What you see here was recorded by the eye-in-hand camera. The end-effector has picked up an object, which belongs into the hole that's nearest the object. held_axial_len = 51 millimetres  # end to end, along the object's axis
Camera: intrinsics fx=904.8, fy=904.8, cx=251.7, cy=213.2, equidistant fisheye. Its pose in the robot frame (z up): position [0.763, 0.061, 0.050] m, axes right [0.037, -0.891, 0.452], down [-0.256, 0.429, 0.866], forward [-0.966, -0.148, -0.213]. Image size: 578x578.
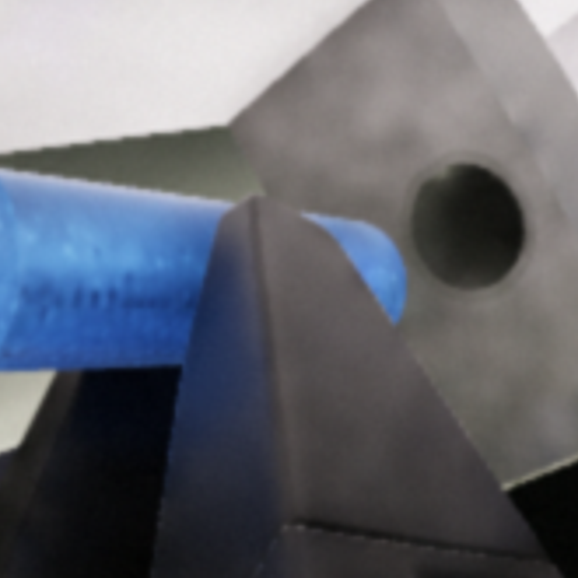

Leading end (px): (352, 287)
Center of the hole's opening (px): (465, 227)
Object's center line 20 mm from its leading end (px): (235, 283)
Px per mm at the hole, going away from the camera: 6.8
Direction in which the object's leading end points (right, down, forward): [0.63, 0.09, 0.77]
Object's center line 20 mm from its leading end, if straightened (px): (235, 331)
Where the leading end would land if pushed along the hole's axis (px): (445, 251)
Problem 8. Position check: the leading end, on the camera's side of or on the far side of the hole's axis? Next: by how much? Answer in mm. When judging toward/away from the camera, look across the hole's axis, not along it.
4.1 mm to the far side
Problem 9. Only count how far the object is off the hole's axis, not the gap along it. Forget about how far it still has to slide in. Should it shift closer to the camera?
Yes
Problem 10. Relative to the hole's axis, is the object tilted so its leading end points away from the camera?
Yes
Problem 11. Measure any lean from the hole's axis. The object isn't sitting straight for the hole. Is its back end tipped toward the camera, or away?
Toward
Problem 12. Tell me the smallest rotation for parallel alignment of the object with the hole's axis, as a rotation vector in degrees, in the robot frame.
[8, -8, 7]
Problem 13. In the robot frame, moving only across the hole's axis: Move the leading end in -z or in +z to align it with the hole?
-z
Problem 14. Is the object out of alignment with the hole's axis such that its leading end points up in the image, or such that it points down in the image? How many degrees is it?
12.4° down
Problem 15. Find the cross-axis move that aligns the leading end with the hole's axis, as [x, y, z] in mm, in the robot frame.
[3.3, -3.0, -1.3]
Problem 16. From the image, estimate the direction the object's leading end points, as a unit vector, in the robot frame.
[-0.74, -0.64, 0.20]
